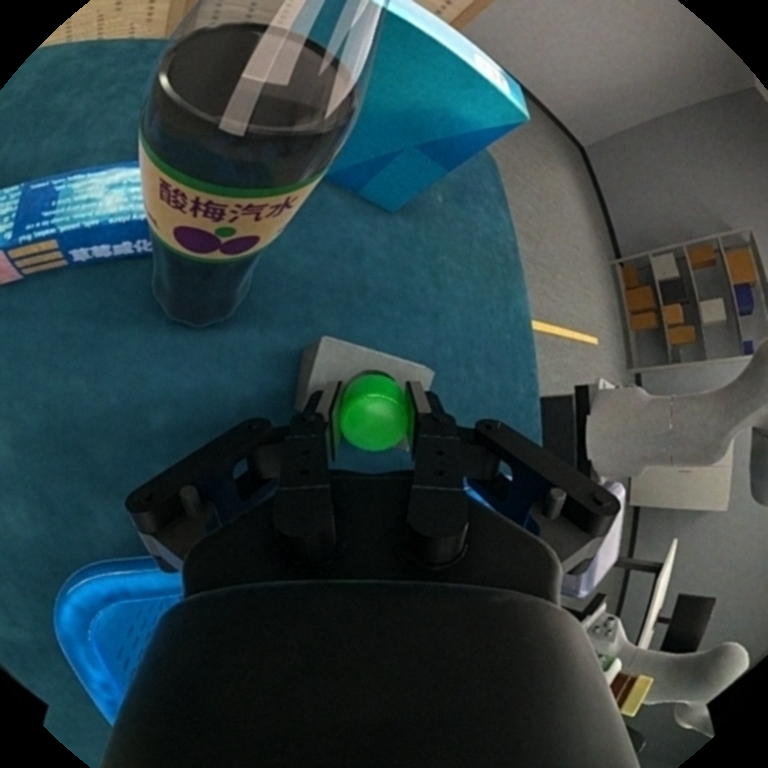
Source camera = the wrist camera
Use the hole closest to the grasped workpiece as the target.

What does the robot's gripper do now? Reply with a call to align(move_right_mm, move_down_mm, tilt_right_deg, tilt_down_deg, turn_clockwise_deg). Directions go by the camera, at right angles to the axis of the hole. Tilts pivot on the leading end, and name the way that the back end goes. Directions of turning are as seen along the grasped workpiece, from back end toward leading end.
align(-0.4, 1.6, 4, -15, 0)

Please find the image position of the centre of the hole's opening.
(371, 398)

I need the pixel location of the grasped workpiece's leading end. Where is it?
(374, 403)

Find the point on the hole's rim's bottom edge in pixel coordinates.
(372, 427)

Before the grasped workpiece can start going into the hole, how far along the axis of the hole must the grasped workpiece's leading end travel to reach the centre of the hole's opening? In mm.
Can't tell exactly from nearly end-on: about 15 to 34 mm. A side view would settle it.

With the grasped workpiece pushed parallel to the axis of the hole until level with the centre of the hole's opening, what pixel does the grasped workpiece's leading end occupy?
(372, 396)

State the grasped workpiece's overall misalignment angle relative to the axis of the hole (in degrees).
16°
